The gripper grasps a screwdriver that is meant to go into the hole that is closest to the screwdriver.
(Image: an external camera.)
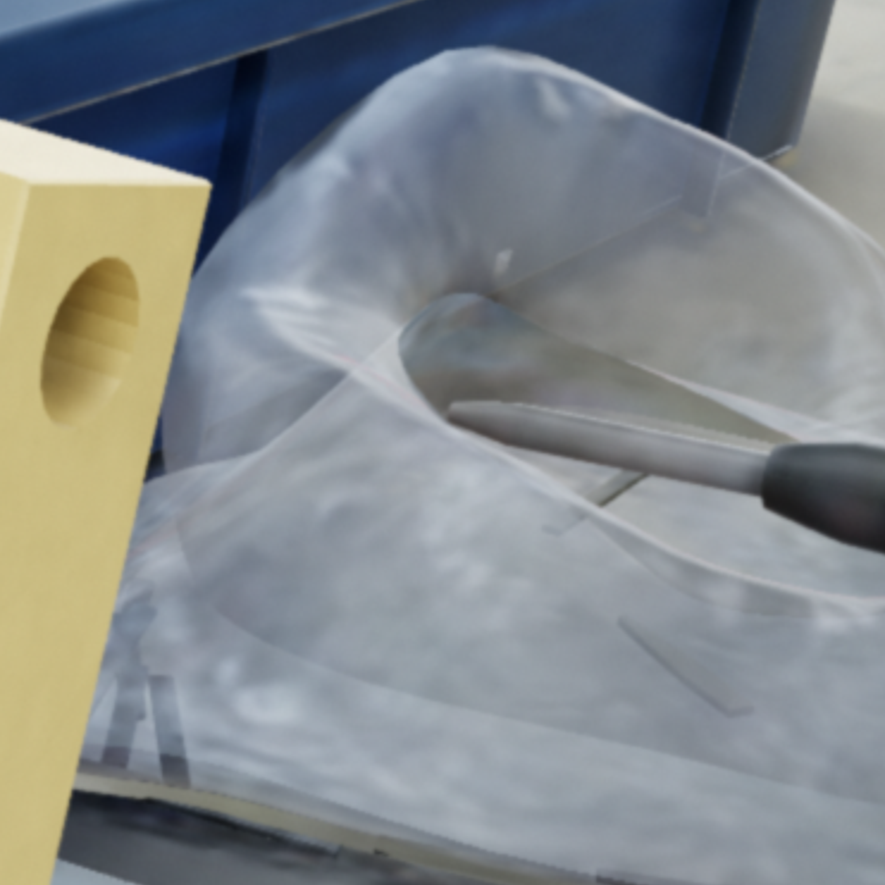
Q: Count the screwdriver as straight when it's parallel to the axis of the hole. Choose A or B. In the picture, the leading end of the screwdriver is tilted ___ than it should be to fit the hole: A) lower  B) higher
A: A
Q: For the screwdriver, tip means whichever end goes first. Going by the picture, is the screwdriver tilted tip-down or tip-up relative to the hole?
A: tip-down
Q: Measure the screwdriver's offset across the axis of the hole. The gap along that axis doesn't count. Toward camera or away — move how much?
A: 2.0 mm toward the camera.
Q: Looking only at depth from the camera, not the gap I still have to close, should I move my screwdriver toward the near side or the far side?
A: Toward the near side.
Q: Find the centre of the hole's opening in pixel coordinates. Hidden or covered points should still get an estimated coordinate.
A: [90, 343]
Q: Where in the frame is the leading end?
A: [451, 412]
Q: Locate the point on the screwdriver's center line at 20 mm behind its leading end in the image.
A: [693, 460]
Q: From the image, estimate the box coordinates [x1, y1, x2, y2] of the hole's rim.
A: [40, 257, 139, 430]
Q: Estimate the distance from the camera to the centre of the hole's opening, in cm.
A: 31.0 cm
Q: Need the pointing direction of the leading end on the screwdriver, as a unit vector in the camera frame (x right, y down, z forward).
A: [-0.85, -0.18, 0.50]
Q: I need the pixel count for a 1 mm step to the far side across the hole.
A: 5.9
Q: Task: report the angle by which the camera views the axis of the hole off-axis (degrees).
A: 62 deg
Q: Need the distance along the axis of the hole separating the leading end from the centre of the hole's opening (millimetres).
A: 31.2 mm
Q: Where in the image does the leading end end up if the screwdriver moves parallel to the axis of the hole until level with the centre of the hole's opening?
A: [114, 306]
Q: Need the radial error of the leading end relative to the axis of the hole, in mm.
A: 4.0 mm
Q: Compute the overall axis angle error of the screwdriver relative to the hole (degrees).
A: 6 deg
